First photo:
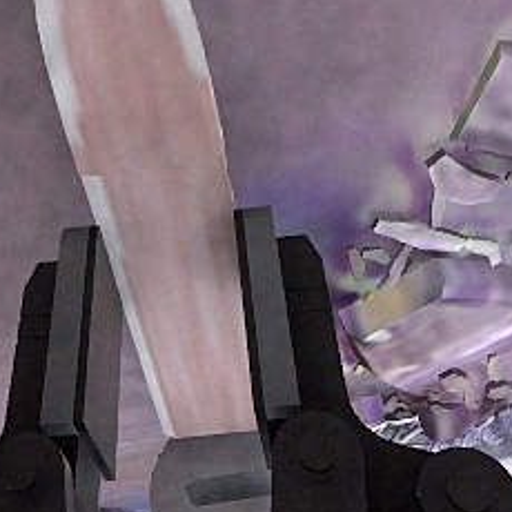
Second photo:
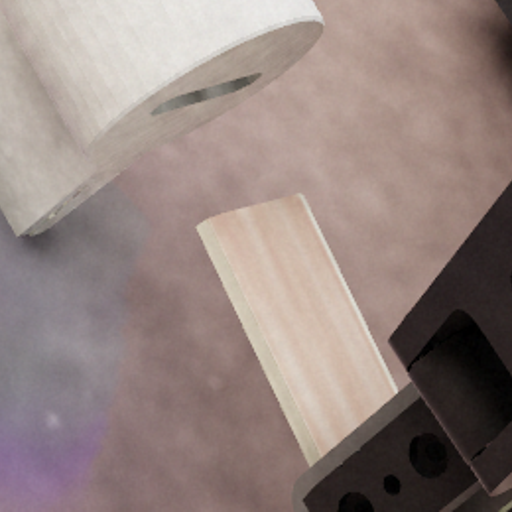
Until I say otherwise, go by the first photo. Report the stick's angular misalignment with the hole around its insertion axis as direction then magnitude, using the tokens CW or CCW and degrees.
CW 2
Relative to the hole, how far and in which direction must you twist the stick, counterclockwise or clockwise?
Twist it 2° counterclockwise.
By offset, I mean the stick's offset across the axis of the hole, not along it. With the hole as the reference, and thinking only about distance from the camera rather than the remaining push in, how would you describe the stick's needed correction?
Closer to the camera
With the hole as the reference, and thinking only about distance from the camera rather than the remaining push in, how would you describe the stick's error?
Further from the camera than the target
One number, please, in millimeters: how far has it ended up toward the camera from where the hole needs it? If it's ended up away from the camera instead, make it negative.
-4.4 mm
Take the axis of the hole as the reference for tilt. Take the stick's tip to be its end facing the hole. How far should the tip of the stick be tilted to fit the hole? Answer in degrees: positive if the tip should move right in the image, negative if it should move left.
+4°
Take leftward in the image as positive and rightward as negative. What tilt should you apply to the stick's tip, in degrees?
-4°
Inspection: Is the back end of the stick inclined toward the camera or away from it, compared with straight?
The back end is inclined 3° away from the camera.
